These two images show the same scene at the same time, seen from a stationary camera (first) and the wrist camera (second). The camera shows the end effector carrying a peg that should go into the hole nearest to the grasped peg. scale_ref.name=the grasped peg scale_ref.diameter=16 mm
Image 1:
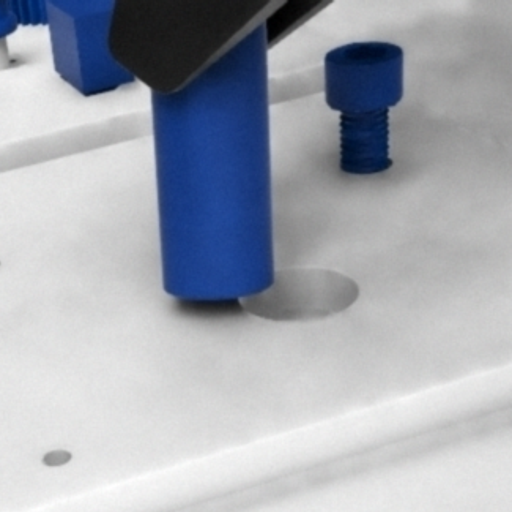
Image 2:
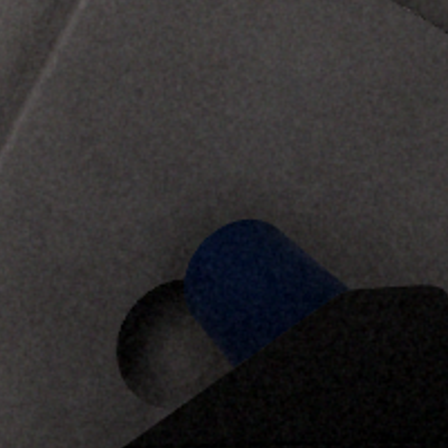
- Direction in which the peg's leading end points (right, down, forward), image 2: [-0.43, -0.20, 0.88]
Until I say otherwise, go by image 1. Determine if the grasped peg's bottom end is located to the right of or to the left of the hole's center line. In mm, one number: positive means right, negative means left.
-11.4
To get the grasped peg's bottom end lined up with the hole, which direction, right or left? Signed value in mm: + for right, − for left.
11.4
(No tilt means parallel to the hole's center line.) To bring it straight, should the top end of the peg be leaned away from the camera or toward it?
Lean it 13 degrees toward the camera.
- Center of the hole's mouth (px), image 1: (298, 292)
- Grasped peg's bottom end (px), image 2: (238, 275)
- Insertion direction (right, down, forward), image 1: [0.14, 0.83, 0.54]
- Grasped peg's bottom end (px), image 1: (218, 287)
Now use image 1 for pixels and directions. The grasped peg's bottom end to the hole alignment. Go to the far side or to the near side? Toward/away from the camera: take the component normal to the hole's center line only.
Far side
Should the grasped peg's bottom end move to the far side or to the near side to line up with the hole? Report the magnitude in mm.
3.2 mm to the far side
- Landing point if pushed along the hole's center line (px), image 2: (230, 268)
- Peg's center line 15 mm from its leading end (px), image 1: (213, 182)
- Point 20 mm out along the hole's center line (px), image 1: (292, 161)
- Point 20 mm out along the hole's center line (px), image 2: (226, 401)
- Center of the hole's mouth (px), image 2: (181, 344)
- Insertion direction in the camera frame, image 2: [-0.32, -0.02, 0.95]
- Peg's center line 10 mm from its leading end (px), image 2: (272, 309)
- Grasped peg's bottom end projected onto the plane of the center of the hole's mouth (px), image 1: (220, 308)
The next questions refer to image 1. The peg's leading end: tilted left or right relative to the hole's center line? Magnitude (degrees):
1° left
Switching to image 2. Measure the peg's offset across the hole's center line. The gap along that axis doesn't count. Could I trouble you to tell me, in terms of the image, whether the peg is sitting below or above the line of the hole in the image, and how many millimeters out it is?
Above, 9.6 mm
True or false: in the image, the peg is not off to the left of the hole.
True
